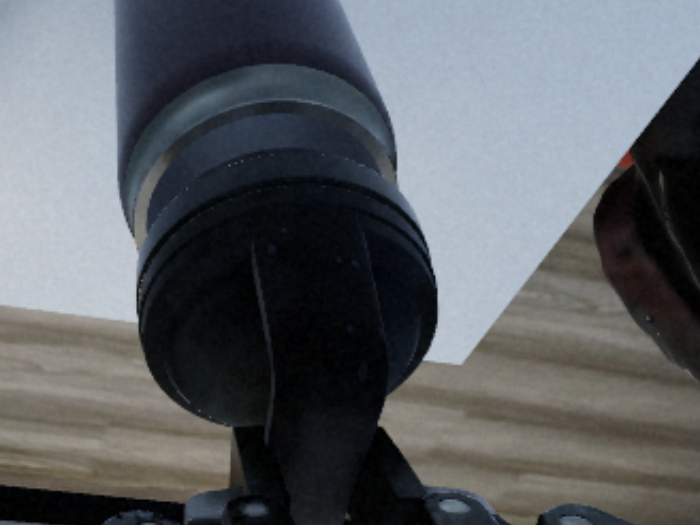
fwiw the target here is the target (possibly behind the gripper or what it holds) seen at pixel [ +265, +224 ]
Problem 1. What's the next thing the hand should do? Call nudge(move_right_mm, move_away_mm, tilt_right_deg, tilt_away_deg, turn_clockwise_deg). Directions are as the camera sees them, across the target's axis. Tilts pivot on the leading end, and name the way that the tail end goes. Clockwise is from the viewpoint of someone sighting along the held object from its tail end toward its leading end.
nudge(-0.7, 1.0, 2, 1, 0)
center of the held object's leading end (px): (275, 259)
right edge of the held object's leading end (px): (401, 231)
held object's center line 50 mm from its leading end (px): (298, 397)
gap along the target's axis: 17.1 mm
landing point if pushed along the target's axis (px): (267, 220)
